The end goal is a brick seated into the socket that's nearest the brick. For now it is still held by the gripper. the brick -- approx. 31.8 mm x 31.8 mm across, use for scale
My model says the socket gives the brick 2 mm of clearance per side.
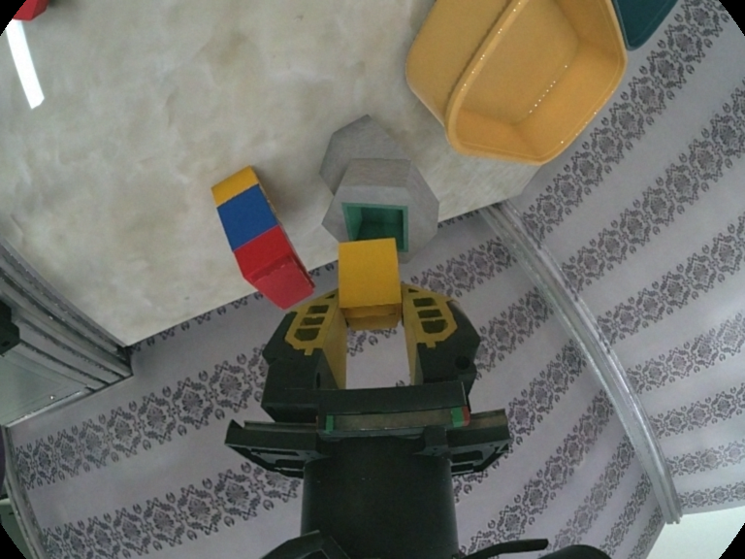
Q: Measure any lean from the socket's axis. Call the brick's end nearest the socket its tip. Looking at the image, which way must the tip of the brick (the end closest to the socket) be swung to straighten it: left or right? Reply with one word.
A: right

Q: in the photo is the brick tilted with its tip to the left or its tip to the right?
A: left

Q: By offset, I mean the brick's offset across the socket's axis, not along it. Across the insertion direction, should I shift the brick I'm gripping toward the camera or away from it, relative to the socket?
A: I should shift it away from the camera.

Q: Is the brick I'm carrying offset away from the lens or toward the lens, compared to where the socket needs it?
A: It's offset toward the lens.

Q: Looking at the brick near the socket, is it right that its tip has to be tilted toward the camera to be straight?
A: No
